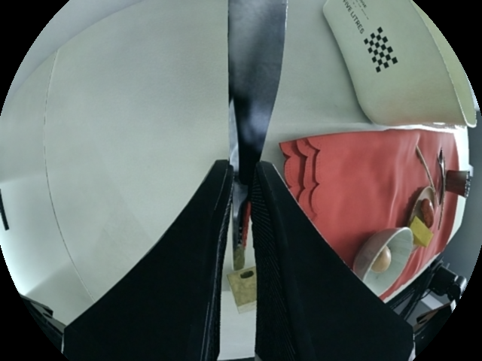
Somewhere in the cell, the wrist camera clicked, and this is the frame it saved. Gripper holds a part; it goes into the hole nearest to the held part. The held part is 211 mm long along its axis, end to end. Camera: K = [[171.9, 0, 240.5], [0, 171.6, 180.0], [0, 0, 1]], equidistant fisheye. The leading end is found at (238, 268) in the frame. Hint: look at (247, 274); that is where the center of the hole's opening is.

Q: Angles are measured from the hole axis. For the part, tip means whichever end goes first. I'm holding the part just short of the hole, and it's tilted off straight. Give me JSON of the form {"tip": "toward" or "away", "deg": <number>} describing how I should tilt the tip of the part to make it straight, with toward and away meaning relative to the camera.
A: {"tip": "toward", "deg": 7}

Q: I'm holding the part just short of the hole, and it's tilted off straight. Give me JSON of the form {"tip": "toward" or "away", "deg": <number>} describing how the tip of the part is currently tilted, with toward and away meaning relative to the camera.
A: {"tip": "away", "deg": 7}

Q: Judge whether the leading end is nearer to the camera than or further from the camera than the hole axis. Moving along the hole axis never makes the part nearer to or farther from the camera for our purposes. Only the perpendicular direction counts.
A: Nearer

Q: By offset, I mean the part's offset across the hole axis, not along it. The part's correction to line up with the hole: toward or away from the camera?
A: Away

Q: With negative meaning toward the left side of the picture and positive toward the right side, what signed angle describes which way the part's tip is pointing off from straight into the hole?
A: -3°

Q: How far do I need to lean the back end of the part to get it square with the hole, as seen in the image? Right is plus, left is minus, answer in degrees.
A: -3°
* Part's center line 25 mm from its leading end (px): (238, 259)
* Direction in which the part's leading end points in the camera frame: [-0.03, 0.74, 0.68]

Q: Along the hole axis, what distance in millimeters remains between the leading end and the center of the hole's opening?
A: Unclear from this far: probably 12 to 32 mm. A closer look would help.
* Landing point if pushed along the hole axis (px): (239, 277)
